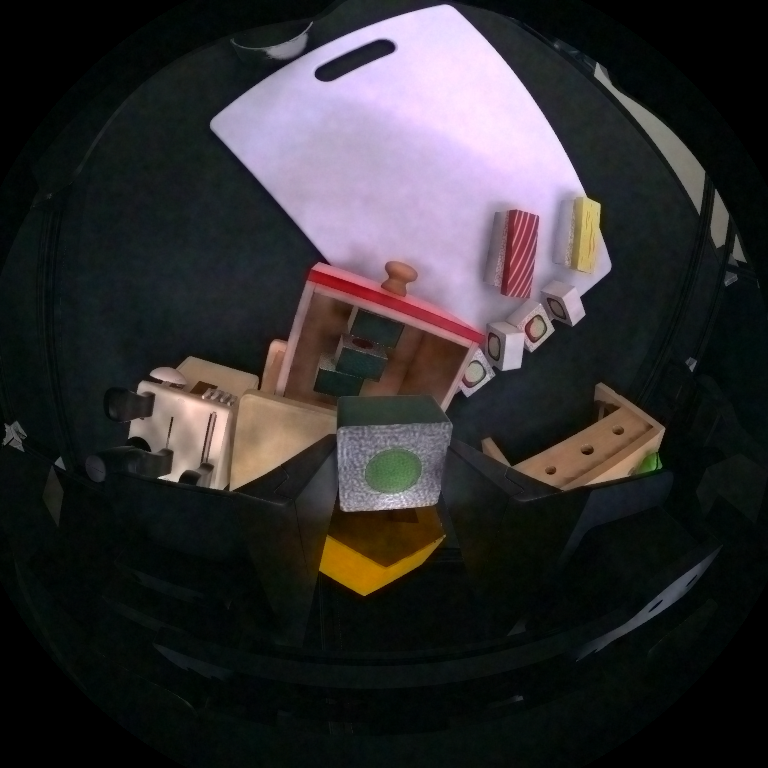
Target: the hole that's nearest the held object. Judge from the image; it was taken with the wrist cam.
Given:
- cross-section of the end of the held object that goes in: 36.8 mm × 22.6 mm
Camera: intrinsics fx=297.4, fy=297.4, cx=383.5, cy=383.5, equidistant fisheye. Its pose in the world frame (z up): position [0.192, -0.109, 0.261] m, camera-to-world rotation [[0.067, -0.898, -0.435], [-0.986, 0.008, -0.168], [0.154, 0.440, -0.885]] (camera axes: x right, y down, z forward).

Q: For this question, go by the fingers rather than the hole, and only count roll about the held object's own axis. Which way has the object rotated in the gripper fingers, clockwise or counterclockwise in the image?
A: Counterclockwise

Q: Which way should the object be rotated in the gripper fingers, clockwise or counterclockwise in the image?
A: Clockwise

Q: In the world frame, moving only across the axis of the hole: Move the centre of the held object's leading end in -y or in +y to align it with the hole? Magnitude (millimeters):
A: -y, 2.1 mm

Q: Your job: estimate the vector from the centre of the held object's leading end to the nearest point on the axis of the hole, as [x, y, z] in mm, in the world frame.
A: [-0.6, -2.1, -10.9]

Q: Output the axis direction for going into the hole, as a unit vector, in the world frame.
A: [-0.95, 0.30, 0.00]

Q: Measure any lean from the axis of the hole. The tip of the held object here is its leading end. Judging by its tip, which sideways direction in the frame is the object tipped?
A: Right

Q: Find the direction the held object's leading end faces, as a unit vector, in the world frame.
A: [-1.00, -0.02, 0.08]

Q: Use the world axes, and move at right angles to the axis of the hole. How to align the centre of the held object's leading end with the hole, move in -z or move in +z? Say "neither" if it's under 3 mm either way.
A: -z

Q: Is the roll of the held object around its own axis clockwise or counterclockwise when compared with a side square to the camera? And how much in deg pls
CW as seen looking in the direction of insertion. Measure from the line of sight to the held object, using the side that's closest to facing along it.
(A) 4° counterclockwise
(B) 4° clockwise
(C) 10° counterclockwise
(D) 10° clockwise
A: C

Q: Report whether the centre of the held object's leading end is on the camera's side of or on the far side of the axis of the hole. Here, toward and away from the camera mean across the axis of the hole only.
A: Camera's side

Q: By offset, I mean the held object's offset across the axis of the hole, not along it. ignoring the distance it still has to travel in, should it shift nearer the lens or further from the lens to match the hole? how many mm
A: further from the lens, 10.7 mm
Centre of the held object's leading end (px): (386, 491)
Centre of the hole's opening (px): (373, 497)
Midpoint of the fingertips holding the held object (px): (383, 448)
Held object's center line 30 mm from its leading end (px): (389, 426)
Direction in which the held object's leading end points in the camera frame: [-0.03, 0.93, 0.37]
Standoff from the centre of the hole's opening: 15.9 mm
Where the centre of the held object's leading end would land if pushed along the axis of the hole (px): (372, 515)
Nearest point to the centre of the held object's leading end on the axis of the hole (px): (386, 473)
